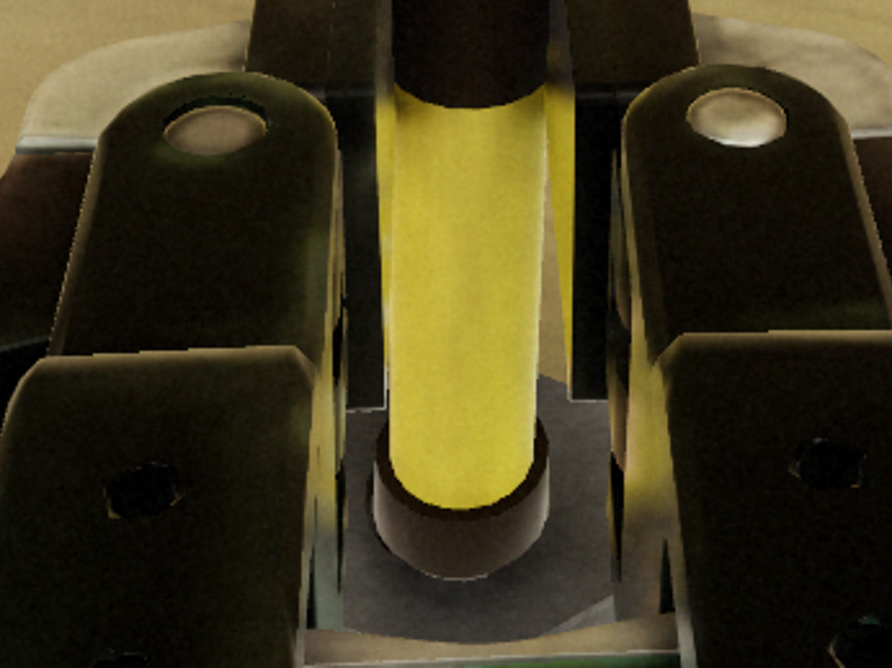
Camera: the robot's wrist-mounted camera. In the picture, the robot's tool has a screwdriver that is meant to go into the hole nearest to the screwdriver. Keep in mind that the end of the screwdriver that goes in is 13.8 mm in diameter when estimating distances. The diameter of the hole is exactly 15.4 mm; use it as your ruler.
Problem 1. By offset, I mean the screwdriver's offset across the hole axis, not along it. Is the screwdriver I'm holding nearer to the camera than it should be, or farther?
It's nearer than it should be.
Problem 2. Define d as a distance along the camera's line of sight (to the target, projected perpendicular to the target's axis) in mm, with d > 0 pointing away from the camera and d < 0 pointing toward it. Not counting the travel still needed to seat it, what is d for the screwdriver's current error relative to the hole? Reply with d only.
-5.0
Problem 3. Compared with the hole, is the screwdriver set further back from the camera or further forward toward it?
Further forward
